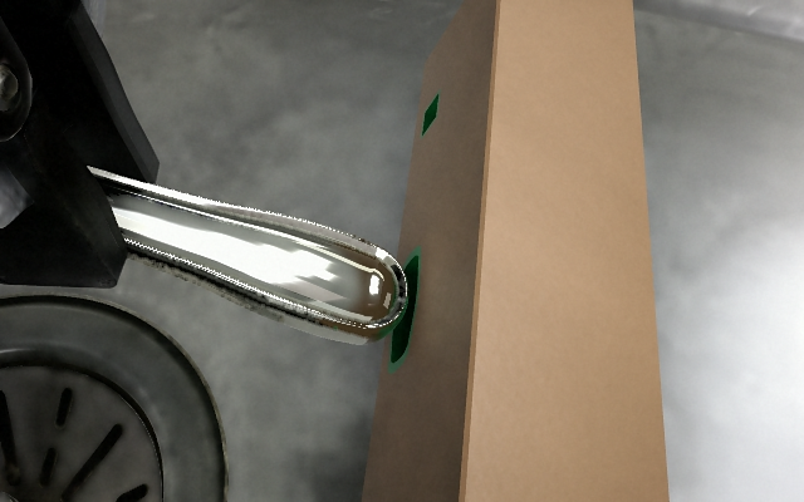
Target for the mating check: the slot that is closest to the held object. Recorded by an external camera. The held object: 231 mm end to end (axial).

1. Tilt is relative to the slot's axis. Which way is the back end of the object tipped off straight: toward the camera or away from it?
The back end is tipped toward the camera.
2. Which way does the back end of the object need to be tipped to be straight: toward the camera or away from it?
The back end needs to be tipped away from the camera.
